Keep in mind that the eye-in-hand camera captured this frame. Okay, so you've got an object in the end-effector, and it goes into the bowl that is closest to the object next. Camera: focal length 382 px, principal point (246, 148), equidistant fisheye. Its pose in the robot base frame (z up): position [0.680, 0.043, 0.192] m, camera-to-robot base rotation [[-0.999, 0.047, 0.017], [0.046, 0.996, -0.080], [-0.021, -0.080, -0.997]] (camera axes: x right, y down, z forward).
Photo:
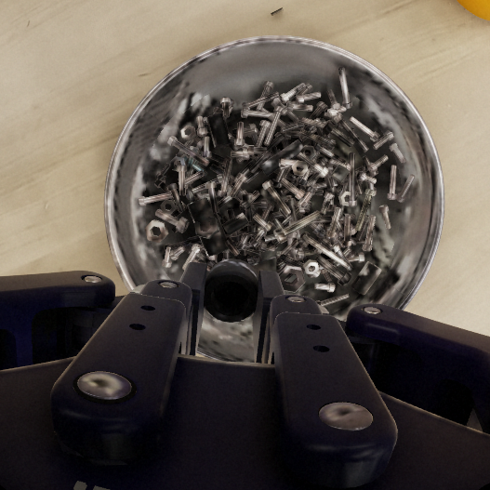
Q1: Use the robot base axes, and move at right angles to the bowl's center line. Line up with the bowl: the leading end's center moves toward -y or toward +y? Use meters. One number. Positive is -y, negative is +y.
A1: 0.0282
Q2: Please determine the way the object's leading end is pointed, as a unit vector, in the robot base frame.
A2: [-0.01, -0.06, -1.00]
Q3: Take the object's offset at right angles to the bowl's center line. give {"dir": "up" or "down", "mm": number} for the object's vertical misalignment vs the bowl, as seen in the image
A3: {"dir": "down", "mm": 29.1}
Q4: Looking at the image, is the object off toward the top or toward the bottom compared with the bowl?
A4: It's off toward the bottom of the image.
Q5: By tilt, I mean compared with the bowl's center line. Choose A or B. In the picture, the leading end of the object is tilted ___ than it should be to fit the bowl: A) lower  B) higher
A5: B
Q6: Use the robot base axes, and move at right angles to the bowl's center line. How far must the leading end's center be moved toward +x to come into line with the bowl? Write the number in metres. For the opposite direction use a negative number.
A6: -0.0195
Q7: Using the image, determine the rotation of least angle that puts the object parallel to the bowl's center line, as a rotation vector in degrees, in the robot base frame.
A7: [4, 0, 0]
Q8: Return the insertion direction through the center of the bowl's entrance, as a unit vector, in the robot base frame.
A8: [0.00, 0.00, -1.00]
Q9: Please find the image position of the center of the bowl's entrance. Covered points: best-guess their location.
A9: (279, 208)
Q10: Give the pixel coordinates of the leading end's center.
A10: (232, 283)
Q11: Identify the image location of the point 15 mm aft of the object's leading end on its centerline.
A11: (230, 297)
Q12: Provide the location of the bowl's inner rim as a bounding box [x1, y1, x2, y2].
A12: [110, 41, 440, 364]
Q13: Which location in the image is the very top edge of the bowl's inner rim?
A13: (277, 38)
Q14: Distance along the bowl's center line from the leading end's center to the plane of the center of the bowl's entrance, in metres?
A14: Unclear from nearly end-on: about 0.0000 to 0.0140 m. A side view would help.
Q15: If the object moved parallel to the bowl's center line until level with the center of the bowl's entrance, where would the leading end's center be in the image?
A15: (233, 279)
